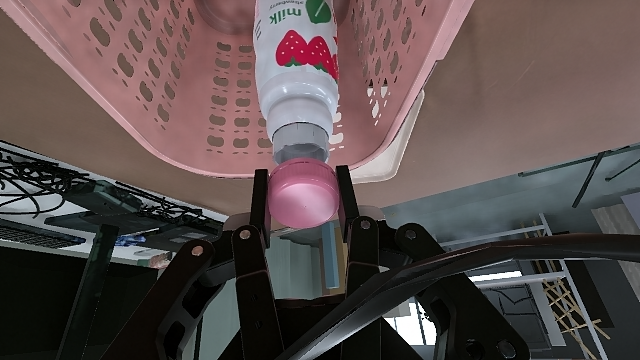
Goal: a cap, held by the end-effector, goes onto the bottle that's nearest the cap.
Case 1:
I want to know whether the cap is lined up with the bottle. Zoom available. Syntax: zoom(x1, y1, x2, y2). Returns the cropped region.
zoom(260, 100, 400, 240)
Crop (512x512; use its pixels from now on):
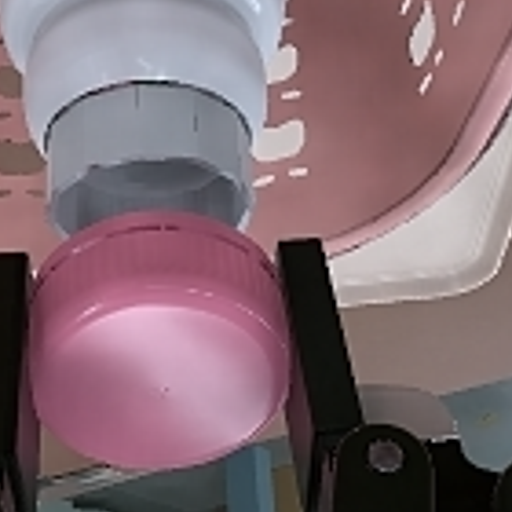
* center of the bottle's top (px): (151, 214)
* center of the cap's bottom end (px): (157, 313)
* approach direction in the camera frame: [-0.07, -0.89, 0.44]
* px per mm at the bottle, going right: 6.1
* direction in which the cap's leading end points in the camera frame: [-0.09, -0.65, 0.75]
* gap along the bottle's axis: 18.2 mm
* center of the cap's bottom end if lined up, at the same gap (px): (156, 314)
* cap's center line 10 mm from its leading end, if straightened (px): (160, 373)
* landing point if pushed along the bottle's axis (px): (152, 213)
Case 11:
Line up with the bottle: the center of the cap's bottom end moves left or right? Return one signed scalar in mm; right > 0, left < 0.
-0.2
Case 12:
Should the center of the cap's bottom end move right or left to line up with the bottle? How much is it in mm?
left, 0.2 mm
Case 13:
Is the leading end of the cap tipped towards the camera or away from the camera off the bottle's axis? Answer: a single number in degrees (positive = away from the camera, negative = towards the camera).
23
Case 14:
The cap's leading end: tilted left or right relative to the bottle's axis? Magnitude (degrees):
left, 1°
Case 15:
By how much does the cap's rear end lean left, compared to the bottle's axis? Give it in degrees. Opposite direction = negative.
-1
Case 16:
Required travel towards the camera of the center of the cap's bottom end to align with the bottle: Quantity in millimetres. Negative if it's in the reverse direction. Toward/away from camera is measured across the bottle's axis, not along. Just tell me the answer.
-0.2
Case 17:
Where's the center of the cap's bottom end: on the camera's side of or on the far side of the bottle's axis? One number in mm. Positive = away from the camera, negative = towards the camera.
-0.2
